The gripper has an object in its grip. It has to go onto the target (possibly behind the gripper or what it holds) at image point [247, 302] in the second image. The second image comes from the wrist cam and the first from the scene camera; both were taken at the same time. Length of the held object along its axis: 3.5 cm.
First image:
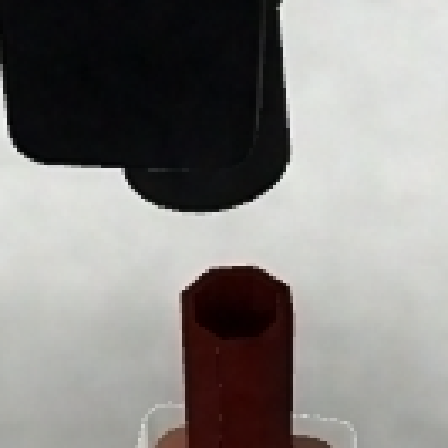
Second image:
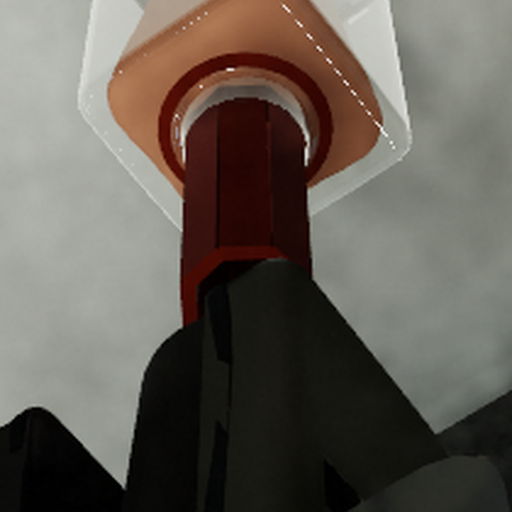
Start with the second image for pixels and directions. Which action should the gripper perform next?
Tilt the object's rear end 2° right and 4° away from the camera, pivoting on its leading end. Shift the object 3.6 mm away from the camera. Then slide it straight on.
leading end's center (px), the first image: (206, 157)
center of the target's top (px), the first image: (236, 306)
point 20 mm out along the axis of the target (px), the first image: (235, 167)
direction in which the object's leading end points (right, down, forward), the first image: [0.06, 0.70, 0.72]
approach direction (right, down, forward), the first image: [-0.02, 0.69, 0.73]
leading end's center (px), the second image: (245, 399)
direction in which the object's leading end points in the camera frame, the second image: [0.09, -0.47, 0.88]
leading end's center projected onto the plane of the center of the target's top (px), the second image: (243, 268)
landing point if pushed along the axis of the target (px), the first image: (210, 291)
